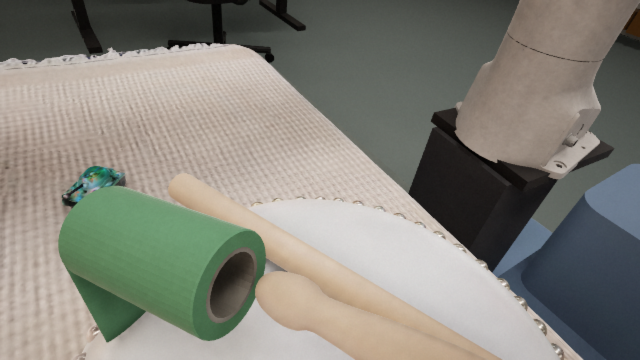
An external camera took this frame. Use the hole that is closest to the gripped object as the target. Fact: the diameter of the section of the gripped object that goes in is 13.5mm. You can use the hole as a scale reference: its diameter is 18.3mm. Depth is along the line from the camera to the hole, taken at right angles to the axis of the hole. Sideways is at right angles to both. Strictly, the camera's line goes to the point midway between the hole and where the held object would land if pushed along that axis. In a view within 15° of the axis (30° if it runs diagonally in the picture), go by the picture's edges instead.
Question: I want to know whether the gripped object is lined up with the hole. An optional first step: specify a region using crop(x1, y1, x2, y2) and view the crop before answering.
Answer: crop(130, 20, 470, 360)
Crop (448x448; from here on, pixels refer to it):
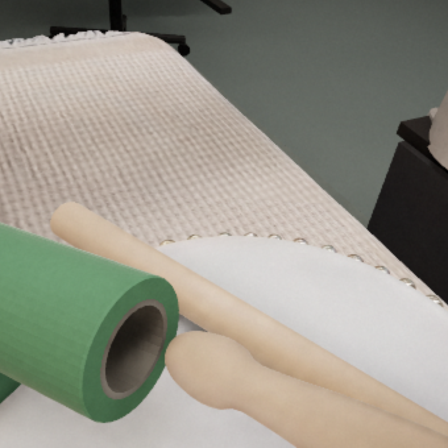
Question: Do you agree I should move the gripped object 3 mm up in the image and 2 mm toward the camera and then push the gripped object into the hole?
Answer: No. That move goes the wrong way. Tilt the gripped object's rear end 4 deg up in the image and 9 deg toward the camera, pivoting on its leading end. Move the gripped object 3 mm down in the image and 2 mm toward the camera. Then slide it straight in.
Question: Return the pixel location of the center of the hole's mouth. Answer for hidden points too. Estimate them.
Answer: (136, 348)
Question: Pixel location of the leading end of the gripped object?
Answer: (170, 347)
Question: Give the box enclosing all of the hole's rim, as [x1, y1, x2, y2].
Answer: [105, 305, 163, 392]
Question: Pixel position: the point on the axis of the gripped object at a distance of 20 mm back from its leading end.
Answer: (257, 391)
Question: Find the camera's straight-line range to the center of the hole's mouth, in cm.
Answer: 10.7 cm
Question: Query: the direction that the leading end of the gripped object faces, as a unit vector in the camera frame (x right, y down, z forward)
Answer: [-0.89, -0.35, 0.29]
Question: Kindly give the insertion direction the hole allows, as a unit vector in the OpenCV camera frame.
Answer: [-0.89, -0.22, 0.40]
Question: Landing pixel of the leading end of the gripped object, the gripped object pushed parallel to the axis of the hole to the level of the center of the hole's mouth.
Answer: (146, 337)
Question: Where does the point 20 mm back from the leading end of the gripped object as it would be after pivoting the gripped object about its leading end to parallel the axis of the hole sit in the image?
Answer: (257, 382)
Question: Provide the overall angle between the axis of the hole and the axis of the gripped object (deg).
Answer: 10 deg
